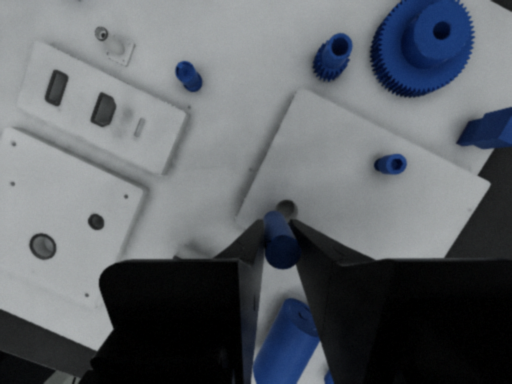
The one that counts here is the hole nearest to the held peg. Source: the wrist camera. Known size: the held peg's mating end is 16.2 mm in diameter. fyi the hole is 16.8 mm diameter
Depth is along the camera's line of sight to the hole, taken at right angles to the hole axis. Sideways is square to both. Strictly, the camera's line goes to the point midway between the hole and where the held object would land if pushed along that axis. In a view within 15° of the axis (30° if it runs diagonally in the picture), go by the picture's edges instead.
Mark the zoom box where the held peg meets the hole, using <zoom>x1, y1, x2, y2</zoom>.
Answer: <zoom>210, 170, 310, 270</zoom>
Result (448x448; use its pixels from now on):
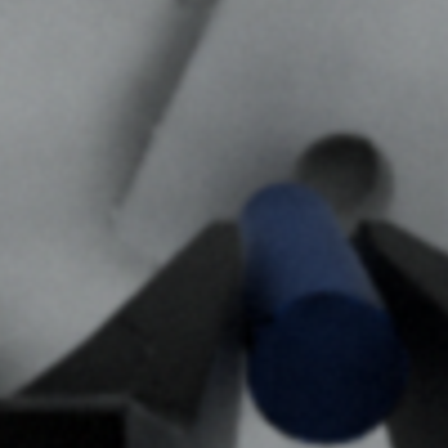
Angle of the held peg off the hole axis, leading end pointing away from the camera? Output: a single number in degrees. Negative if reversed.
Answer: -1
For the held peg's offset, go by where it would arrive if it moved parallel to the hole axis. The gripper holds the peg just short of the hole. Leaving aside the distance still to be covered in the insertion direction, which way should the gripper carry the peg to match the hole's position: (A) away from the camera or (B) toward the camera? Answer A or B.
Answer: B
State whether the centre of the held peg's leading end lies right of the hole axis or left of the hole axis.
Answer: left
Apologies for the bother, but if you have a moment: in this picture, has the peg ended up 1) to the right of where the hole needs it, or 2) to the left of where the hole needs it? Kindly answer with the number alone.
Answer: 2
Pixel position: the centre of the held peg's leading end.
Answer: (285, 229)
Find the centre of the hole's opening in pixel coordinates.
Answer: (342, 185)
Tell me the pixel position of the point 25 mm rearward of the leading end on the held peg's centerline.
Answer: (304, 283)
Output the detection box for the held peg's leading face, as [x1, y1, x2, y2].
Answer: [235, 181, 335, 278]
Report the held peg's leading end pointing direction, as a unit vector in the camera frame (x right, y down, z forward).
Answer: [0.00, -0.12, 0.99]
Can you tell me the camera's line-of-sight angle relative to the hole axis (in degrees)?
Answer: 15
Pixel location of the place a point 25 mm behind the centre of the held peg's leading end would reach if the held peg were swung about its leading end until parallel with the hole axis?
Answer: (300, 283)
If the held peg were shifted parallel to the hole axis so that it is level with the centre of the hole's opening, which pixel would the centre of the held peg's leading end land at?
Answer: (284, 226)
